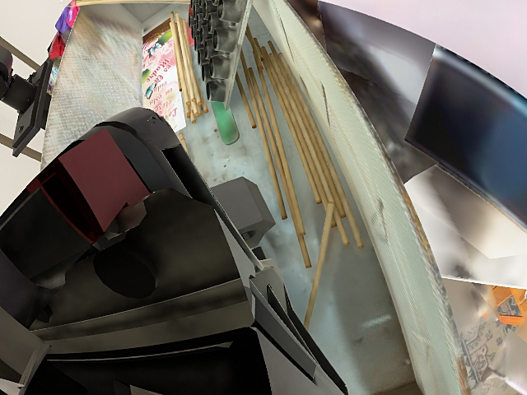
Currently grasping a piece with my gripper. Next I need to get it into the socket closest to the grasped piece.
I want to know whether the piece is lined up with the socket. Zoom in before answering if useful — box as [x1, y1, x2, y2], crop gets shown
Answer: [200, 190, 300, 290]
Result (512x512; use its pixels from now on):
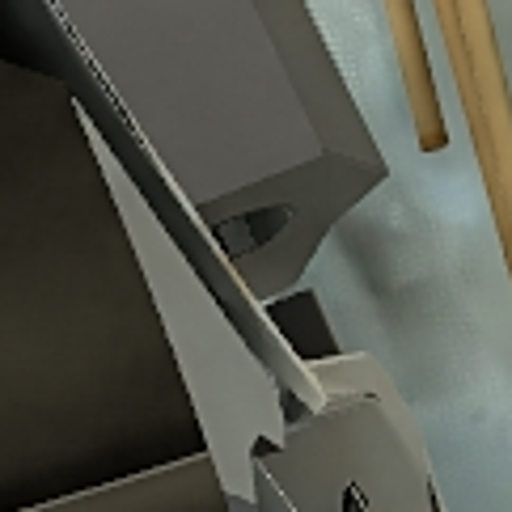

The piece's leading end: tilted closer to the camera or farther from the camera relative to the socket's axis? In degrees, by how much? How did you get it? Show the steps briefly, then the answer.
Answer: If it were straight, the piece would be seen about 78° from end-on
It's seen about 86° from end-on
Its back end leans 86 - 78 = 8° farther from the camera, so its leading end points closer to the camera
Final answer: 8° closer

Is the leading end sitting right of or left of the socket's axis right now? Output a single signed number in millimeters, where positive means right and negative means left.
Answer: 0.2

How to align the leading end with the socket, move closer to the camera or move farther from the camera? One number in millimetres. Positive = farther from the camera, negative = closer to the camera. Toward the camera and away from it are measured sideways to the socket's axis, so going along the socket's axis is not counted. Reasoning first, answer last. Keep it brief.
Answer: Leading end at [265, 310], socket at [232, 239]
Gap along the axis ≈ 5.6 mm
Pushed straight in, it lands at [243, 260]
Its miss has a component of 23.6 px farther from the camera
Scale that way ≈ 2.65 px/mm
Offset = 23.6 / 2.65 = 8.9 mm
Final answer: -8.9

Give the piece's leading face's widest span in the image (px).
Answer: 105

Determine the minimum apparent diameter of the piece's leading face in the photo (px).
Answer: 8

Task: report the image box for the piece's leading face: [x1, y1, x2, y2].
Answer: [218, 288, 314, 331]
